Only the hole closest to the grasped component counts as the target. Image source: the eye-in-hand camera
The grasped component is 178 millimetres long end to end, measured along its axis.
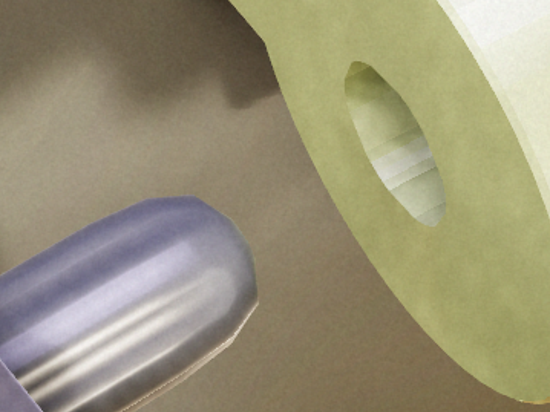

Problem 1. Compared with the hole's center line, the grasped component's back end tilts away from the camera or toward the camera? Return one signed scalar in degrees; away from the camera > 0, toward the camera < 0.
3
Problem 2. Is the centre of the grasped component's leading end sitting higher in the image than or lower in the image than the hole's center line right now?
Lower
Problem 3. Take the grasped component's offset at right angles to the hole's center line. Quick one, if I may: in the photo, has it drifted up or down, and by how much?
Down, 1 mm
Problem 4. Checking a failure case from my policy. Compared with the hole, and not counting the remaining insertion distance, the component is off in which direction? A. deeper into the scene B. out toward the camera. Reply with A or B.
B
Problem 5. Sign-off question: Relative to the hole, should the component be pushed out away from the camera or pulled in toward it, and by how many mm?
Out away from the camera, 5 mm
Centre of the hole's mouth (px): (393, 144)
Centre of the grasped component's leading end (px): (241, 238)
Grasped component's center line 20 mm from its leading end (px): (63, 345)
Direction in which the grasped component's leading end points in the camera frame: [0.86, -0.51, 0.07]
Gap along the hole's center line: 20 mm
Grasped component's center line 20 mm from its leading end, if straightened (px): (57, 333)
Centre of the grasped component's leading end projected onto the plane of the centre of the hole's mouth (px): (415, 149)
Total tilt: 5°
